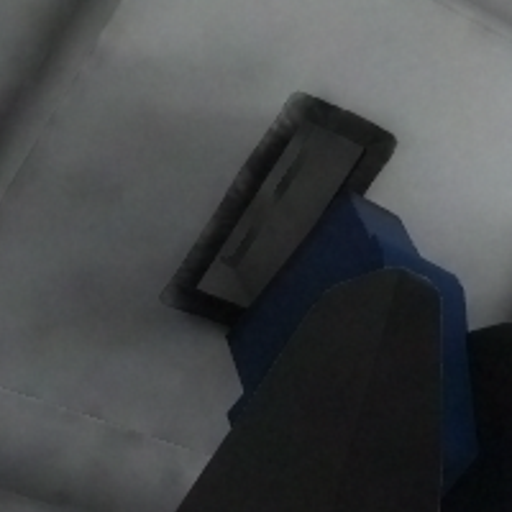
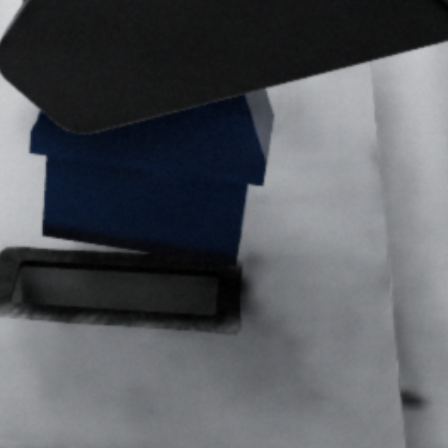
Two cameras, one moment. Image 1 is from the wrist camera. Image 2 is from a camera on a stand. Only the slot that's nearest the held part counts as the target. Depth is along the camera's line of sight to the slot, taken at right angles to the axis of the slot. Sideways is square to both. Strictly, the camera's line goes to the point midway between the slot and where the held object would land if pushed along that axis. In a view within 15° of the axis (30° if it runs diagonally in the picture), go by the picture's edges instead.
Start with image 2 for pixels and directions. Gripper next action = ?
Swing the held part's rear end 5° left, pivoting on its leading end. Twist it 3° counterclockwise, as seen from its rear end. Shift the held part 2.7 mm left and 3.2 mm toward the camera. Then slide it straight in.
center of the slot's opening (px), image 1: x=281, y=220
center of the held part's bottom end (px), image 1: x=311, y=276
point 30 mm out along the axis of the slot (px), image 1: x=398, y=417
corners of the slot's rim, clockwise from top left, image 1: x=304, y=118, x=370, y=149, x=260, y=317, x=192, y=291
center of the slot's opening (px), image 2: x=114, y=286
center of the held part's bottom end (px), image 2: x=142, y=232
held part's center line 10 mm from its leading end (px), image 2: x=151, y=143
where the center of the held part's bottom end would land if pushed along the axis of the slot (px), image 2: x=142, y=268
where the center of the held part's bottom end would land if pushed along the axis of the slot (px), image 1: x=298, y=253
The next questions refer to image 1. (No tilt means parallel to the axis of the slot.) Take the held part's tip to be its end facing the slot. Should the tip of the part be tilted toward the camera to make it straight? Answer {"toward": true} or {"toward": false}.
{"toward": false}
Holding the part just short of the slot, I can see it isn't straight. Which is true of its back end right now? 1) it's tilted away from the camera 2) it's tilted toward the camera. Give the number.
1
